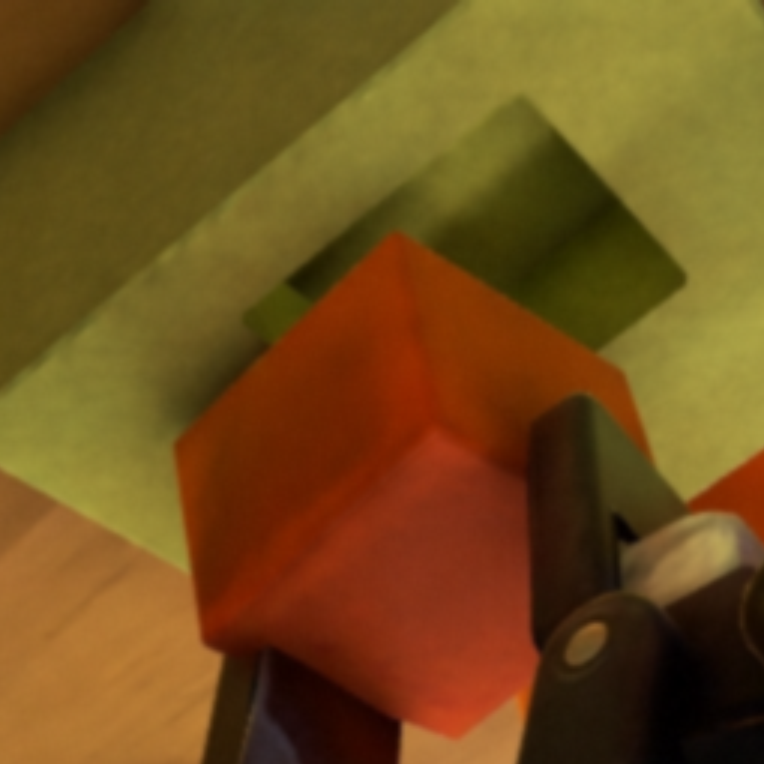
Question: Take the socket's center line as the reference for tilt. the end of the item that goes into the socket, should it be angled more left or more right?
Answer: left
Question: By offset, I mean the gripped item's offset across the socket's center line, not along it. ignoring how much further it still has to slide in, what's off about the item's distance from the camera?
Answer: it's too far
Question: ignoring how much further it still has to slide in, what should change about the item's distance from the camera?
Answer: make it closer
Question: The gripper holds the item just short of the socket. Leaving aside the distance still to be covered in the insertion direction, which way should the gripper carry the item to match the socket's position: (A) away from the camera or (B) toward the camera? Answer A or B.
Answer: B
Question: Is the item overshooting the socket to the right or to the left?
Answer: left
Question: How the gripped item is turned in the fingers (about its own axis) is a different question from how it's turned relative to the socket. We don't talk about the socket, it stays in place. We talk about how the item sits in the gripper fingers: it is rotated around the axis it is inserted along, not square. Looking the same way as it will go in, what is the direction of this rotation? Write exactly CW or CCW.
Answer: CCW
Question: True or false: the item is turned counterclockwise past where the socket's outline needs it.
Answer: True
